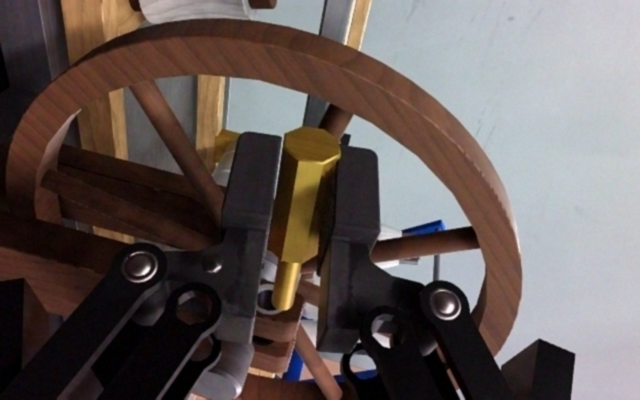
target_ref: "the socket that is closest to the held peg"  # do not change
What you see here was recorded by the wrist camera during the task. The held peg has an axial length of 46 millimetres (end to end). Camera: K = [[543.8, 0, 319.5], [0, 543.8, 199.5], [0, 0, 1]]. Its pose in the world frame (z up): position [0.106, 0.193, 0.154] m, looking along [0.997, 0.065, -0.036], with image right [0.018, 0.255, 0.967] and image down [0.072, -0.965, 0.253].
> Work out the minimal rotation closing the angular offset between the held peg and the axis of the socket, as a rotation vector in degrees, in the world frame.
[-1, -1, -1]
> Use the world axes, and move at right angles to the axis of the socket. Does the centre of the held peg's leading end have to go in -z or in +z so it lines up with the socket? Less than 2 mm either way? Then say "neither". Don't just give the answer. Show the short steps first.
Move right ≈ -3.1 mm, along [0.08, 0.12, 0.99]
Move away from the camera ≈ 3.3 mm, along [0.71, 0.69, -0.14]
z: -3.1 × 0.99 + 3.3 × -0.14 = -3.5 mm
Answer: -z
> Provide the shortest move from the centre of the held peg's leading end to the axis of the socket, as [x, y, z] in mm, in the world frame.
[2.1, 1.9, -3.5]
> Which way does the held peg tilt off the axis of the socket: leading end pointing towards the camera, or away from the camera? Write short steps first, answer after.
If it were straight, the held peg would be seen about 38° from end-on
It's seen about 37° from end-on
Its back end leans 38 - 37 = 1° towards the camera, so its leading end points away from the camera
Answer: Away
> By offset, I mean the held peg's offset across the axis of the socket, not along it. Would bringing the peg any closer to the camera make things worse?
Yes
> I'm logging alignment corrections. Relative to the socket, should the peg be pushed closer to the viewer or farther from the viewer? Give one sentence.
It should be pushed farther from the viewer.
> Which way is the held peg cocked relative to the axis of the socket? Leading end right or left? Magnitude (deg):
1° left
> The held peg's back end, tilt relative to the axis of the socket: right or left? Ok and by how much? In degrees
1° right
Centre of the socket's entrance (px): (269, 299)
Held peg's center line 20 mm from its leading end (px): (293, 244)
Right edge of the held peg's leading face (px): (292, 305)
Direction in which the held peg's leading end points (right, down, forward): [-0.16, 0.73, 0.67]
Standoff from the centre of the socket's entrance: 3.2 mm
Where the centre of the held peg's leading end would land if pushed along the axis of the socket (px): (280, 312)
